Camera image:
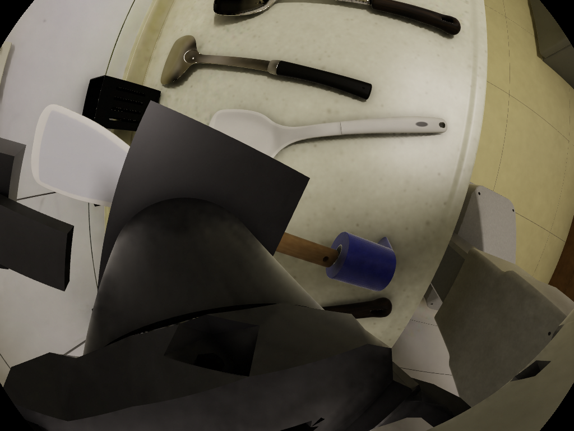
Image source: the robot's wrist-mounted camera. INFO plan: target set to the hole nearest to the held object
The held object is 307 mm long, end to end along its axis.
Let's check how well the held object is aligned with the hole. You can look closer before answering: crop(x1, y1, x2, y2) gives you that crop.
crop(260, 200, 360, 300)
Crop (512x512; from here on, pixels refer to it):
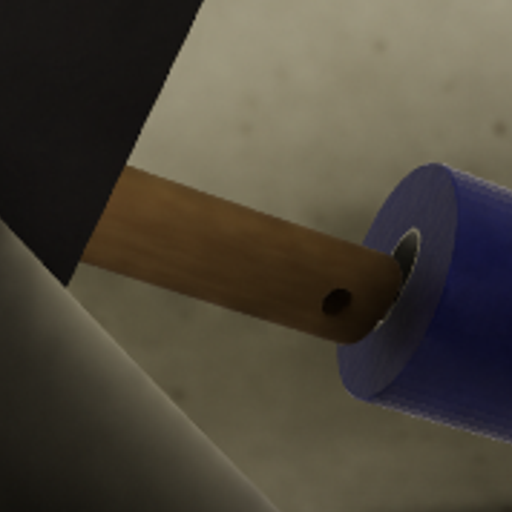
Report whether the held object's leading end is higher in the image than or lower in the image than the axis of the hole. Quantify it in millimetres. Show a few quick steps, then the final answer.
Leading end at [380, 305], hole at [393, 279]
Gap along the axis ≈ 3.1 mm
Pushed straight in, it lands at [394, 309]
Its miss has a component of 28.0 px down in the image
Scale that way ≈ 4.89 px/mm
Offset = 28.0 / 4.89 = 5.7 mm
So: Lower, 5.7 mm
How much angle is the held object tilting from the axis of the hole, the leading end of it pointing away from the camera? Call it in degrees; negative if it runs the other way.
19
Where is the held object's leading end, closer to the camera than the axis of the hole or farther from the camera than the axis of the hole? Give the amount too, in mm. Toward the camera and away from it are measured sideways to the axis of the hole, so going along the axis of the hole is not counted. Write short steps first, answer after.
Leading end at [380, 305], hole at [393, 279]
Gap along the axis ≈ 3.1 mm
Pushed straight in, it lands at [394, 309]
Its miss has a component of 10.9 px closer to the camera
Scale that way ≈ 1.84 px/mm
Offset = 10.9 / 1.84 = 5.9 mm
So: Closer, 5.9 mm
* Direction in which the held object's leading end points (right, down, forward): [0.83, 0.34, 0.44]
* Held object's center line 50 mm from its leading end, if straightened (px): [148, 226]
